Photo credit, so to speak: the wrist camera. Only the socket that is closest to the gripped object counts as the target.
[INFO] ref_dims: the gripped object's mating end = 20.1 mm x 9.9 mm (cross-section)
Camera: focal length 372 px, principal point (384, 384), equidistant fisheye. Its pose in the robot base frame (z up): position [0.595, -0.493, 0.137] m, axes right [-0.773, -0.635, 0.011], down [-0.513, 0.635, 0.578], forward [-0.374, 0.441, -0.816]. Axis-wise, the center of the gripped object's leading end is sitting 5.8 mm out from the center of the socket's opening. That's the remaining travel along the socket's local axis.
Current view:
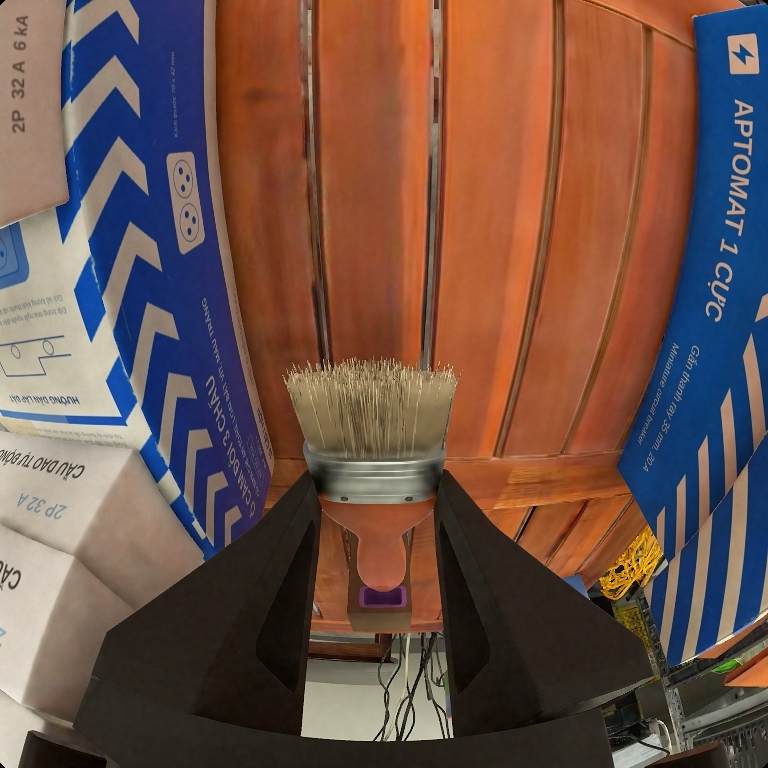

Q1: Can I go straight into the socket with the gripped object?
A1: No. Tilt the gripped object's rear end 9 degrees away from the viewer, pivoting on its leading end. Move the gripped object 0.5 mm to the left and 4.3 mm toward the viewer. Then slide it straight in.
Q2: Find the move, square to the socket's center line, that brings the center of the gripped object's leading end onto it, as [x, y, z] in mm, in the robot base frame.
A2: [0.3, 0.2, 4.3]
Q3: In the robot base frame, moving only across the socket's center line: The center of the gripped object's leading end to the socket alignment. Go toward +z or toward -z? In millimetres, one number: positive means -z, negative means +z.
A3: -4.3
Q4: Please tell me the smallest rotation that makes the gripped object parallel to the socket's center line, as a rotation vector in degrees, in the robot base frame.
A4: [7, 6, 0]
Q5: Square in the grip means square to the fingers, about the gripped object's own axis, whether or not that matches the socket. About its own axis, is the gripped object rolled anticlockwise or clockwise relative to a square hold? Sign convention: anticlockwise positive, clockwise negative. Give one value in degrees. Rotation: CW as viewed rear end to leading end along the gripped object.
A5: 0
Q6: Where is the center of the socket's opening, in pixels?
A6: (382, 596)
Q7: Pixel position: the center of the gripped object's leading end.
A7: (383, 586)
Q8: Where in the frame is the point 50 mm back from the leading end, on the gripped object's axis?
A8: (381, 558)
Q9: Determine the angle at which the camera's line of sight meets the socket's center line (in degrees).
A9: 22 degrees
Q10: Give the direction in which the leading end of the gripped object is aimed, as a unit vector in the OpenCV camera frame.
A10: [0.01, 0.71, 0.70]
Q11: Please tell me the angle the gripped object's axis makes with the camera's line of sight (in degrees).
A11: 14 degrees
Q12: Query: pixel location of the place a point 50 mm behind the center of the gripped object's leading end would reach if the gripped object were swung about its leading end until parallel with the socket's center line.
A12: (381, 543)
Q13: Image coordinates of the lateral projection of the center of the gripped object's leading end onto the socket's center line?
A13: (382, 592)
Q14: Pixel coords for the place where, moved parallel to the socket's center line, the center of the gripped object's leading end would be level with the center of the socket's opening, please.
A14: (383, 590)
